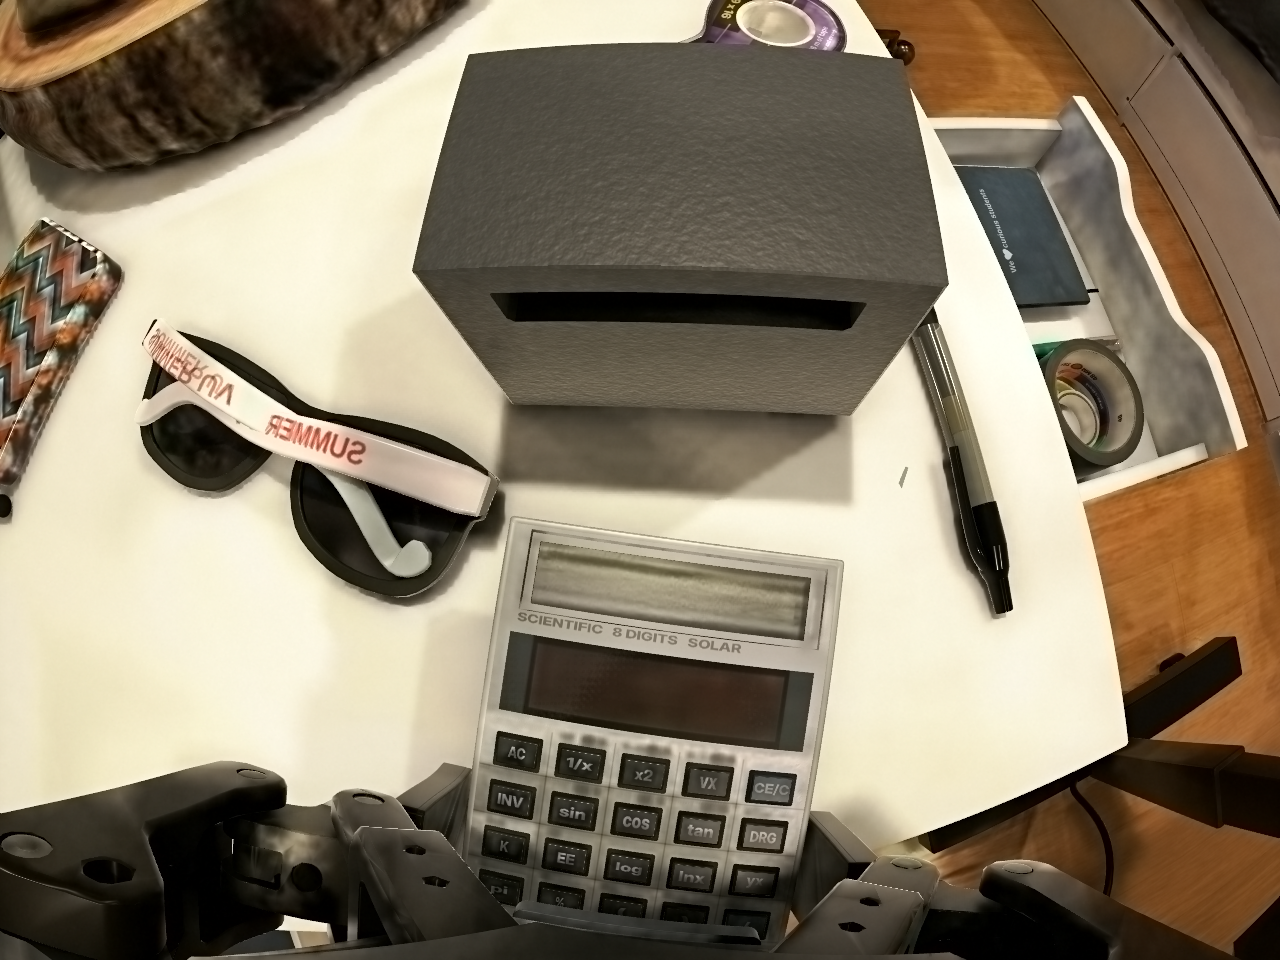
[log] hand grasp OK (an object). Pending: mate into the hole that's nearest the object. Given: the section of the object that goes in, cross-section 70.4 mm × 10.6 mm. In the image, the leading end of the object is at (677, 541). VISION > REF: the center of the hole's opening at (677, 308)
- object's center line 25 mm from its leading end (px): (660, 659)
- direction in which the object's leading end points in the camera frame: [0.14, -0.97, 0.22]
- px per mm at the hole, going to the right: 5.1
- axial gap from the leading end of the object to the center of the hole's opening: 42.9 mm
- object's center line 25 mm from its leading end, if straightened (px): (671, 660)
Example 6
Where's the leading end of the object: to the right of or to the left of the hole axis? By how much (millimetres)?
1.8 mm right
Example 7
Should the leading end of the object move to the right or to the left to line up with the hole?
left
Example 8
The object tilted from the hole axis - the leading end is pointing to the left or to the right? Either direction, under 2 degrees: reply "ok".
right
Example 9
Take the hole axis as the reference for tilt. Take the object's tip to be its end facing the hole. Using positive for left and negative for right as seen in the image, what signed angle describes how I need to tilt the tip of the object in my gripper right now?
5°
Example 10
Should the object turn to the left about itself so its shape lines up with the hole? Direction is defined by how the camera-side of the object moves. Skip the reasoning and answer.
yes
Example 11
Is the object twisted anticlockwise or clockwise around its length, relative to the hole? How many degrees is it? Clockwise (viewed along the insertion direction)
2 degrees clockwise
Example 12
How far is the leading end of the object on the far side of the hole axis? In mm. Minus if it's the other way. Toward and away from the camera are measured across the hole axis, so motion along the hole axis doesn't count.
22.0
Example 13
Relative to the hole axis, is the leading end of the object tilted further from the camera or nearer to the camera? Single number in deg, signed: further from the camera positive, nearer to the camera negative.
1
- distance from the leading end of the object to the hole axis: 22.0 mm
